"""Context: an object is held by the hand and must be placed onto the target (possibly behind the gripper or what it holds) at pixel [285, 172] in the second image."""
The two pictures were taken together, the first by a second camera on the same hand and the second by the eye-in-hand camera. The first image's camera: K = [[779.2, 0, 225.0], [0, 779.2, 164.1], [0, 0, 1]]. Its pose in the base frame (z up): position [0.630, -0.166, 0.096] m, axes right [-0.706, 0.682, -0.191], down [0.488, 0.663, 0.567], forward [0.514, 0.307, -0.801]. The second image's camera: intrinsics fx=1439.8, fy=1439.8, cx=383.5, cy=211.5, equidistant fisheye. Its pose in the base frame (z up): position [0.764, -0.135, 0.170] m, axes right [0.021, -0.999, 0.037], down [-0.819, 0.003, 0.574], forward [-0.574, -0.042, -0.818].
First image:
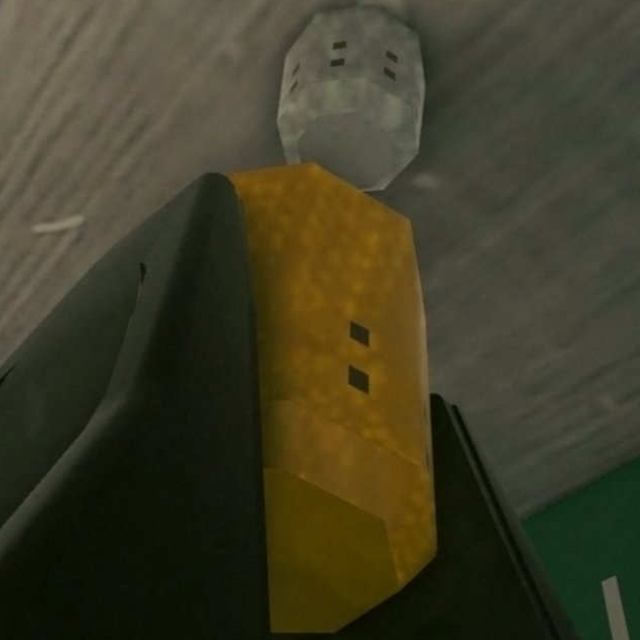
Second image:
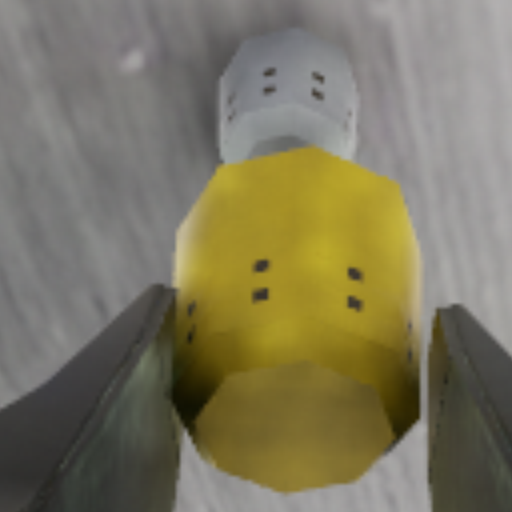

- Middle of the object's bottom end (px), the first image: (283, 277)
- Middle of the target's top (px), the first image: (345, 153)
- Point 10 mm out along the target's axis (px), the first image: (338, 206)
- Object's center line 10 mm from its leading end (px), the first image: (274, 354)
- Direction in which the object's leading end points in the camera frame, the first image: [0.13, -0.54, 0.83]
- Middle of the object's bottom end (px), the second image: (299, 241)
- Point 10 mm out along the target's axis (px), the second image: (284, 219)
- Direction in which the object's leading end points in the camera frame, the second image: [-0.03, -0.63, 0.77]
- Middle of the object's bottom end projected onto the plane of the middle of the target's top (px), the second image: (301, 144)
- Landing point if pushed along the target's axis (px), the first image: (305, 159)

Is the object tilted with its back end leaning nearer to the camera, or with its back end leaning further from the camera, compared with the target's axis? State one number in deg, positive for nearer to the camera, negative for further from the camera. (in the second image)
-4

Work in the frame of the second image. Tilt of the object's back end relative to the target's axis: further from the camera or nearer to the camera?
Further

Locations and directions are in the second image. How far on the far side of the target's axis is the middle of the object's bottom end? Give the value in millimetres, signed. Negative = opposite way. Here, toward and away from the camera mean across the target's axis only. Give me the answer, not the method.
-4.2

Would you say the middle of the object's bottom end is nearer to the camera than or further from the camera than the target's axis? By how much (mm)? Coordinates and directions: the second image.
Nearer, 4.2 mm

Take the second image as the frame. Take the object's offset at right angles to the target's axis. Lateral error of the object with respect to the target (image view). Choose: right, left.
Right

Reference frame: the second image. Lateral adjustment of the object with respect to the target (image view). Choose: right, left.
Left
